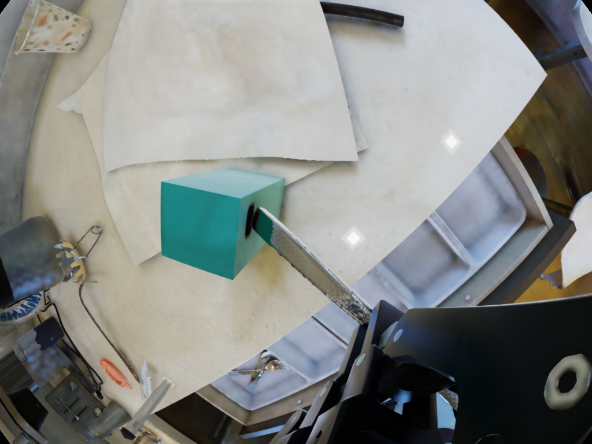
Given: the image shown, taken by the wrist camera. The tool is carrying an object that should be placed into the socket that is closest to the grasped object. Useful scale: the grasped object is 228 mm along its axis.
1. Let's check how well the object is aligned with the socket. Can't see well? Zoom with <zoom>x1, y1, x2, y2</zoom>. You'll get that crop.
<zoom>230, 170, 350, 290</zoom>
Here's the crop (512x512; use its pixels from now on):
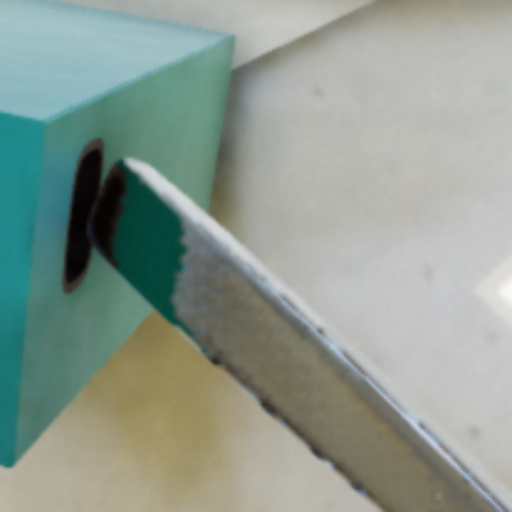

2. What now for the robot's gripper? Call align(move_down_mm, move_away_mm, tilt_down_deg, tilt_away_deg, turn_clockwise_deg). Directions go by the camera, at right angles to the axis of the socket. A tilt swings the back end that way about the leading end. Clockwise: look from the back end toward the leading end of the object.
align(4.1, -0.9, -24, 22, 0)
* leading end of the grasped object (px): [105, 191]
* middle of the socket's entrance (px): [83, 216]
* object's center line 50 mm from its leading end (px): [358, 424]
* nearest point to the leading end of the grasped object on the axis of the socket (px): [96, 219]
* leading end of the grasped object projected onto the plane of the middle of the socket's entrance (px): [92, 188]
